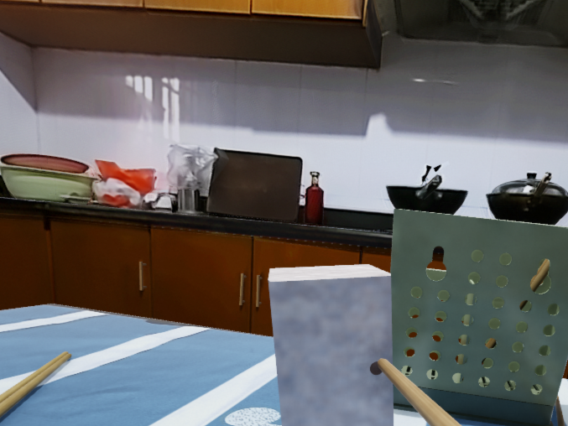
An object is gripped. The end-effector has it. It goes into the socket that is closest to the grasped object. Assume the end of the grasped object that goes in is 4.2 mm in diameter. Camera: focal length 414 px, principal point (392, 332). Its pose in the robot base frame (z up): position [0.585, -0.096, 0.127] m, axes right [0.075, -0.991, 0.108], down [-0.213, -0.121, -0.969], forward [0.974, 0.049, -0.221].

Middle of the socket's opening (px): (376, 368)
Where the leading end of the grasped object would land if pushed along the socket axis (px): (379, 359)
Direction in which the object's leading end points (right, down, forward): [-0.27, -0.18, 0.95]

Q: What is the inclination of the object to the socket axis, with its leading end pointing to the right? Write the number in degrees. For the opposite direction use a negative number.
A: -1

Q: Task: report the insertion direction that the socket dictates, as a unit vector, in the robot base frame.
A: [0.94, 0.33, 0.00]
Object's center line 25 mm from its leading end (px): (402, 383)

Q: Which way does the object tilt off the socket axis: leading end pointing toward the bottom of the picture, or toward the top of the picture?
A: Down

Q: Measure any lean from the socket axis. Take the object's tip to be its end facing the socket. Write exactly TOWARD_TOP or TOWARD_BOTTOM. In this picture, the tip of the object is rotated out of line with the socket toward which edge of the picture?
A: TOWARD_BOTTOM
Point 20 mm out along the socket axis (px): (391, 388)
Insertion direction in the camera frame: [-0.26, -0.24, 0.93]

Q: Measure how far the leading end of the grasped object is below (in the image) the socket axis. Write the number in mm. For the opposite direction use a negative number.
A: -3

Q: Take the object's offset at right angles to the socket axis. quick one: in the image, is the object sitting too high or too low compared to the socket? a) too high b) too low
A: a

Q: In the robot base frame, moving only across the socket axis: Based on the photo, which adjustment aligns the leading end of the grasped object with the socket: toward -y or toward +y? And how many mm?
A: +y, 1 mm
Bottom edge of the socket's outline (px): (376, 375)
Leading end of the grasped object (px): (381, 362)

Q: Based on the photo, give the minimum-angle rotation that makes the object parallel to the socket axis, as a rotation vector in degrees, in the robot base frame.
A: [1, -4, 0]
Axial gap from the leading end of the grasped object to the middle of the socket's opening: 3 mm
